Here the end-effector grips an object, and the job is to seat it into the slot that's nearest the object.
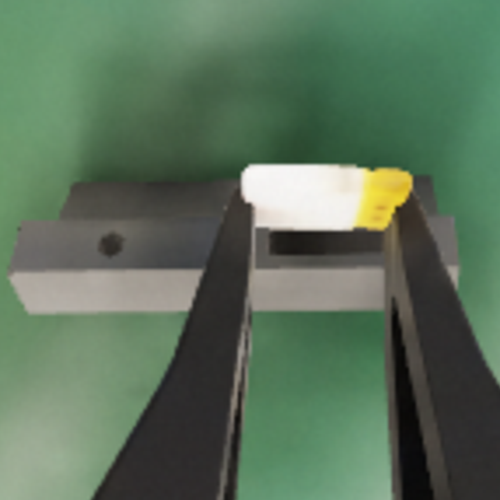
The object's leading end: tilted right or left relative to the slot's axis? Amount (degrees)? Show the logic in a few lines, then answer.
Leading end at [320, 220]
20 mm back along its center line: [327, 179]
If it were straight, that would be at [317, 146]
The difference has a component of 9.0 px right
At about 7.03 px/mm, that's 9.0 / 7.03 = 1.3 mm
Its back end leans asin(1.3 / 20) = 4° that way, so its leading end points left
Final answer: left, 4 degrees
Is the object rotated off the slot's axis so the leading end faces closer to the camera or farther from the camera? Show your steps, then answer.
Leading end at [320, 220]
20 mm back along its center line: [327, 179]
If it were straight, that would be at [317, 146]
The difference has a component of 30.6 px closer to the camera
At about 5.86 px/mm, that's 30.6 / 5.86 = 5.2 mm
Its back end leans asin(5.2 / 20) = 15° that way, so its leading end points farther from the camera
Final answer: farther
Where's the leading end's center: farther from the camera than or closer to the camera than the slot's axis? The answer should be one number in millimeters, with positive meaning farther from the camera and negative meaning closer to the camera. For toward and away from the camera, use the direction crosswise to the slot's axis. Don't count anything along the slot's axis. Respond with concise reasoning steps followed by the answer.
Leading end at [320, 220], slot at [330, 242]
Gap along the axis ≈ 31.5 mm
Pushed straight in, it lands at [324, 312]
Its miss has a component of 69.7 px closer to the camera
Scale that way ≈ 4.87 px/mm
Offset = 69.7 / 4.87 = 14.3 mm
Final answer: -14.3
